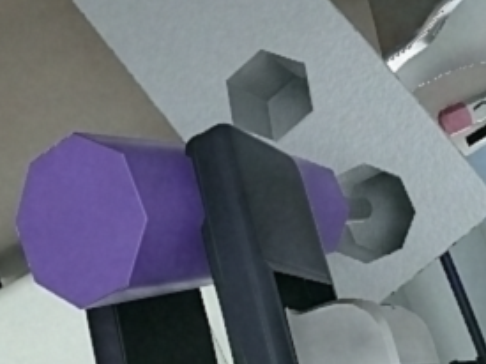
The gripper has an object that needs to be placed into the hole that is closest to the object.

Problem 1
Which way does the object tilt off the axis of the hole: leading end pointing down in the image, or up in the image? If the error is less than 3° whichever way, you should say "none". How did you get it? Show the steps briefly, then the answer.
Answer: Leading end at (361, 209)
50 mm back along its center line: (264, 213)
If it were straight, that would be at (319, 208)
The difference has a component of 5.1 px down in the image
At about 5.76 px/mm, that's 5.1 / 5.76 = 0.9 mm
Its tail end leans asin(0.9 / 50) = 1° that way, so its leading end points up in the image
Answer: none

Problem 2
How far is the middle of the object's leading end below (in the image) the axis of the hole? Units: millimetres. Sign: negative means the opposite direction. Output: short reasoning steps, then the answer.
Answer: Leading end at (361, 209), hole at (365, 213)
Gap along the axis ≈ 3.4 mm
Pushed straight in, it lands at (363, 209)
Its miss has a component of 4.1 px up in the image
Scale that way ≈ 4.17 px/mm
Offset = 4.1 / 4.17 = 1.0 mm
Answer: -1.0

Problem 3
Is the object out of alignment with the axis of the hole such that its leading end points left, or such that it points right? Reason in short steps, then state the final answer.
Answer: Leading end at (361, 209)
50 mm back along its center line: (264, 213)
If it were straight, that would be at (319, 208)
The difference has a component of 55.5 px left
At about 5.59 px/mm, that's 55.5 / 5.59 = 9.9 mm
Its tail end leans asin(9.9 / 50) = 11° that way, so its leading end points right
Answer: Right

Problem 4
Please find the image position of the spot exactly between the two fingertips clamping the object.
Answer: (183, 186)

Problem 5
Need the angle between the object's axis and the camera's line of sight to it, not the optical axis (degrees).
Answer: 20°

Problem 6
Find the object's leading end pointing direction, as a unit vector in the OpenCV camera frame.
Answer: [0.52, -0.05, 0.85]

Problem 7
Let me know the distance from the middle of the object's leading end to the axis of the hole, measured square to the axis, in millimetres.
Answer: 1.1 mm
